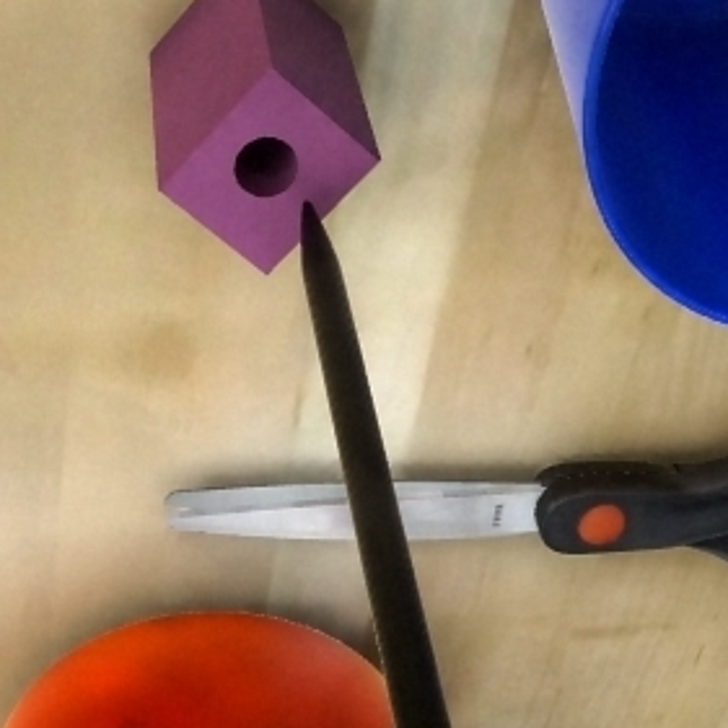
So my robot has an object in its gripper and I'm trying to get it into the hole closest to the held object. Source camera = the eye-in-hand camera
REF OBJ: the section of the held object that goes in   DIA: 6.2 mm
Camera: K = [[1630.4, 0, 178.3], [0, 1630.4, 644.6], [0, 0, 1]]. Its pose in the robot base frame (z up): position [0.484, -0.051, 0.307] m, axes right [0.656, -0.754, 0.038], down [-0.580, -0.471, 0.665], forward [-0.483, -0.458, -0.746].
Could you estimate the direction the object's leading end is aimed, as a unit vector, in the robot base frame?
[0.01, 0.02, -1.00]
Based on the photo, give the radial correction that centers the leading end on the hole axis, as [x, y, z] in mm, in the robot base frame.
[0.3, 9.5, 0.0]
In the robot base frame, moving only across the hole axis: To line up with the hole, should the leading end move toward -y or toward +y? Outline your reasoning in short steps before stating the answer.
Move to the right ≈ -5.4 mm, along [0.81, -0.59, 0.00]
Move further from the camera ≈ -7.8 mm, along [-0.59, -0.81, 0.00]
y: -5.4 × -0.59 + -7.8 × -0.81 = 9.5 mm
Final answer: +y
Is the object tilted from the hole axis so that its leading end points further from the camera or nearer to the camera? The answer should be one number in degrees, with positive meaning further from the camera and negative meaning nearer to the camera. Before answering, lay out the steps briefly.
Leading end at [306, 204]
50 mm back along its center line: [344, 374]
If it were straight, that would be at [340, 367]
The difference has a component of 8.0 px further from the camera
At about 5.93 px/mm, that's 8.0 / 5.93 = 1.3 mm
Its rear end leans asin(1.3 / 50) = 1° that way, so its leading end points nearer to the camera
Final answer: -1
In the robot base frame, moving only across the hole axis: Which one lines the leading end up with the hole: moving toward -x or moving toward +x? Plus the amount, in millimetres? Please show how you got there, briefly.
Move to the right ≈ -5.4 mm, along [0.81, -0.59, 0.00]
Move further from the camera ≈ -7.8 mm, along [-0.59, -0.81, 0.00]
x: -5.4 × 0.81 + -7.8 × -0.59 = 0.2 mm
Final answer: +x, 0.2 mm
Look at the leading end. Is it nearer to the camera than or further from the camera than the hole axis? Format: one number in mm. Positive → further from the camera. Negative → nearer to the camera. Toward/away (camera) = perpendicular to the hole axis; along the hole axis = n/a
7.8
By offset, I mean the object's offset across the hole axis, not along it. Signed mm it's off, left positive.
-5.4 mm
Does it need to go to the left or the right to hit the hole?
left
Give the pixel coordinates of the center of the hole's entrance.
[266, 167]
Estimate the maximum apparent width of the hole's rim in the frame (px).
65 px
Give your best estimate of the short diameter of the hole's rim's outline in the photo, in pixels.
59 px
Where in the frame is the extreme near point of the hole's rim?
[260, 137]
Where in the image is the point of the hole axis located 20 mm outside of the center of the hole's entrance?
[276, 225]
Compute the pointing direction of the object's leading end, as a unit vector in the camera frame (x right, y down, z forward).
[-0.05, -0.68, 0.73]
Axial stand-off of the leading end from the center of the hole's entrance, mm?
0.5 mm
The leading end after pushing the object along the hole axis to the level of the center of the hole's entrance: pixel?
[306, 203]
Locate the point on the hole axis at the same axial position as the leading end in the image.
[266, 169]
